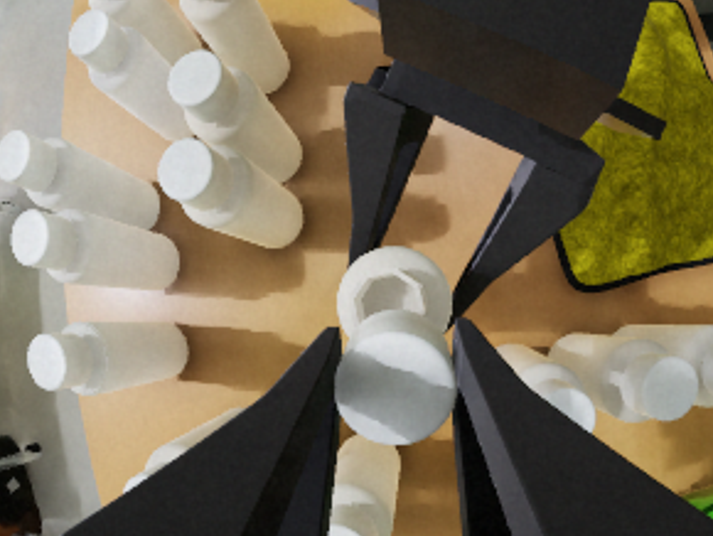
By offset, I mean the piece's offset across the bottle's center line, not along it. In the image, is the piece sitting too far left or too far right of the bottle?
Right
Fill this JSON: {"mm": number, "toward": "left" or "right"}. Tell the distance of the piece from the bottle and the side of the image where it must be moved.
{"mm": 3.3, "toward": "left"}
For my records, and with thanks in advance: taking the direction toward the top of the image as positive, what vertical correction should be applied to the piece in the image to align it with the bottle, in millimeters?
+13.0 mm
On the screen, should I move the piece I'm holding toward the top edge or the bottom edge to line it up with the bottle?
top
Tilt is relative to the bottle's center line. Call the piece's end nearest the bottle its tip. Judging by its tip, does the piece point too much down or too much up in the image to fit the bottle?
up
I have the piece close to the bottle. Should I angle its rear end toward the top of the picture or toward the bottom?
Top
